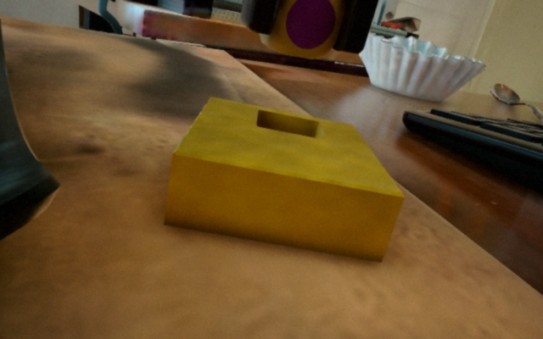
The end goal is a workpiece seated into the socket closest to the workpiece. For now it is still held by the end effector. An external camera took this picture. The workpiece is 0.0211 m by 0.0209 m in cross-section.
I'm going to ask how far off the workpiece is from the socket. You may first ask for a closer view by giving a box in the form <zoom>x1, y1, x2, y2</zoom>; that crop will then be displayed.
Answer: <zoom>170, 0, 380, 210</zoom>
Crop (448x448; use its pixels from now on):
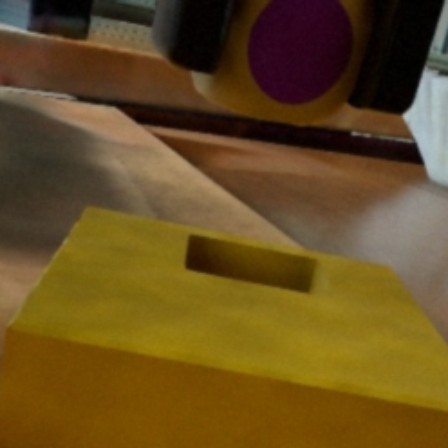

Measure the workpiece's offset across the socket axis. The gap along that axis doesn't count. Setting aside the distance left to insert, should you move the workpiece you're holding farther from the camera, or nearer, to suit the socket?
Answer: Nearer

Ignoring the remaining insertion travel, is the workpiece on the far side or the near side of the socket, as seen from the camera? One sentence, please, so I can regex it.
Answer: It is on the far side.

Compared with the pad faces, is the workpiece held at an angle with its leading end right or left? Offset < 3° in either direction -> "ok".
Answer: ok

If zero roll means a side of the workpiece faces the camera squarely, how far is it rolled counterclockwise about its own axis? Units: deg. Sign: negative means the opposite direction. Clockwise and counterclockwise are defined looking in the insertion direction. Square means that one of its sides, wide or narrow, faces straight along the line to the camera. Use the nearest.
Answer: +19

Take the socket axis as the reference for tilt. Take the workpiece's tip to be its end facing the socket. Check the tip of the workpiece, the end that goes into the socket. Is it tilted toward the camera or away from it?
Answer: Away from it

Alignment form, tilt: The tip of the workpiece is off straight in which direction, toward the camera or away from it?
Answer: The tip is off straight by 8° away from the camera.

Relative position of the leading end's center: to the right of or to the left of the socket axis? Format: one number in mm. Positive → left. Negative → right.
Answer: +5

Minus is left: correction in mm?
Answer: 5 mm

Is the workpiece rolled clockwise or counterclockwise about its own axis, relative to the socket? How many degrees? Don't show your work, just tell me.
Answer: counterclockwise, 15°

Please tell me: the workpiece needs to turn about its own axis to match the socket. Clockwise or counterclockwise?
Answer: clockwise

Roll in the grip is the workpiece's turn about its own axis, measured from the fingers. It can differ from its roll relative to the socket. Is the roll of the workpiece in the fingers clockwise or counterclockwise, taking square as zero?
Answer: counterclockwise
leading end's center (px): (259, 104)
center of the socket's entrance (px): (257, 263)
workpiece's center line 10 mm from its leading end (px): (277, 36)
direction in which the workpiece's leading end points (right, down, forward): [-0.23, 0.85, 0.48]
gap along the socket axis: 23 mm
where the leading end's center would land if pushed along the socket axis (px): (229, 248)
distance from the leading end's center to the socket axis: 8 mm
